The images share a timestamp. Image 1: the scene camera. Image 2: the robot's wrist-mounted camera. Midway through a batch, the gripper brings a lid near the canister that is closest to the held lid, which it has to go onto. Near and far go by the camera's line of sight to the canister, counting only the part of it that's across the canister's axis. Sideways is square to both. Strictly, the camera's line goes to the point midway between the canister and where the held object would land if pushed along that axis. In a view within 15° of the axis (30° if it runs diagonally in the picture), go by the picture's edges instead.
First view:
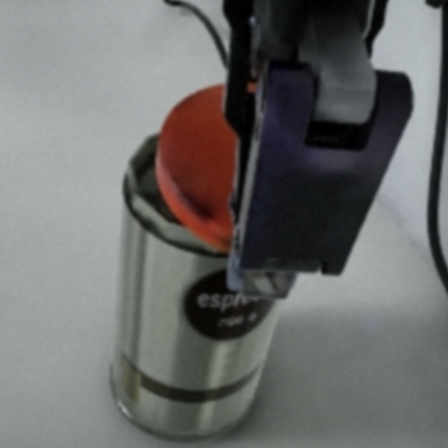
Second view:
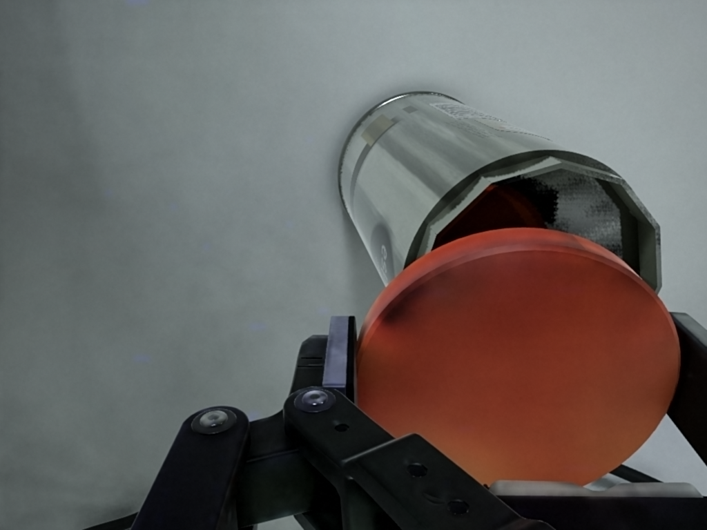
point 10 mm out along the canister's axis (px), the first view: (225, 152)
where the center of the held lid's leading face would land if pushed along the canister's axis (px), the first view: (257, 201)
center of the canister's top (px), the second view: (542, 293)
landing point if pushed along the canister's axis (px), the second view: (487, 341)
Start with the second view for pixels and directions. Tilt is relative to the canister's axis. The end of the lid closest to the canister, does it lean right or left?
It leans right.
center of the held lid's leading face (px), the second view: (504, 365)
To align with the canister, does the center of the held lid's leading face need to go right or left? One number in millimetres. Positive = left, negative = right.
-19
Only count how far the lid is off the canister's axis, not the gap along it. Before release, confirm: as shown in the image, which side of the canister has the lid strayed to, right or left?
Left
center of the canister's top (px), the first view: (221, 173)
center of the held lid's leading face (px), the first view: (263, 175)
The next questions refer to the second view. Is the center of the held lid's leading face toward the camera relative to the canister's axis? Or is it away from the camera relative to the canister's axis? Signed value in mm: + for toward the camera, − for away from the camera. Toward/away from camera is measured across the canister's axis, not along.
-1
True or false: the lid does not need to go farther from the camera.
True
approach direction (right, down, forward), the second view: [-0.16, -0.38, 0.91]
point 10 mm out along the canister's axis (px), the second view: (560, 309)
